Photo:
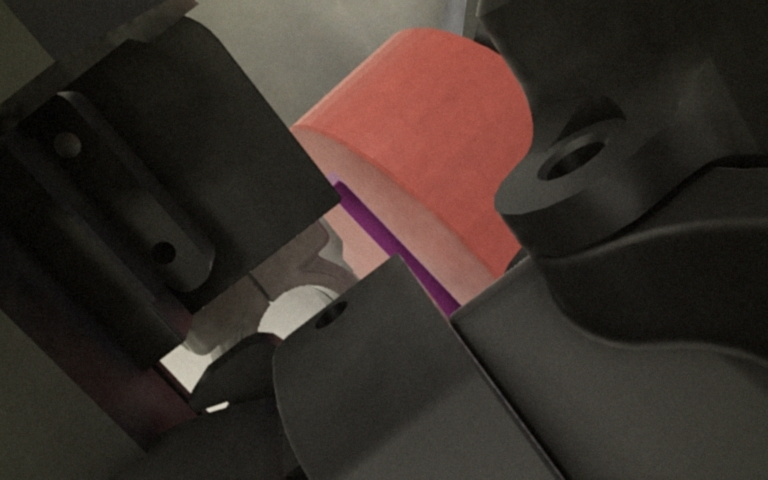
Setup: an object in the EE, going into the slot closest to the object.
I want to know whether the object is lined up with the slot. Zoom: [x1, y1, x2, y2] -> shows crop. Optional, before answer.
[210, 30, 620, 440]
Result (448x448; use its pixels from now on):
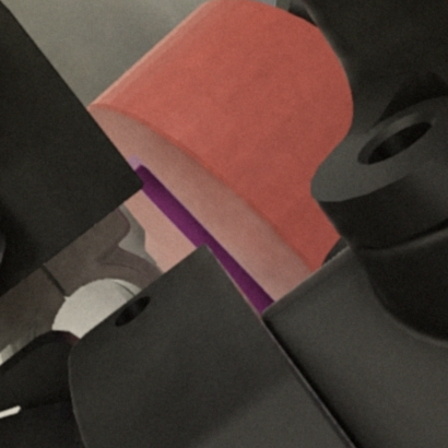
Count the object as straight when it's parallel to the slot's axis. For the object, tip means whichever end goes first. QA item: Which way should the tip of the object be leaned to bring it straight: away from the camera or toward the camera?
The tip should be leaned 10° toward the camera.
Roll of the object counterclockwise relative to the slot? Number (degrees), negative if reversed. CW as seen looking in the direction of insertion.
-14
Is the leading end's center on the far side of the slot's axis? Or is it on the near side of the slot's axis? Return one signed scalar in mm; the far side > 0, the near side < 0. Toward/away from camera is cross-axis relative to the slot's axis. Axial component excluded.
-4.7
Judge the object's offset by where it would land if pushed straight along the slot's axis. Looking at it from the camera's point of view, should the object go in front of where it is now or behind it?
behind
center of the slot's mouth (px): (217, 256)
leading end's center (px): (162, 273)
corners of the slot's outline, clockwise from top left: (141, 161), (313, 341), (283, 338), (128, 177)
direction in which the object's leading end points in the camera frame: [0.66, -0.64, 0.39]
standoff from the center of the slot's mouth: 12.2 mm
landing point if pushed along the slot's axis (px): (202, 234)
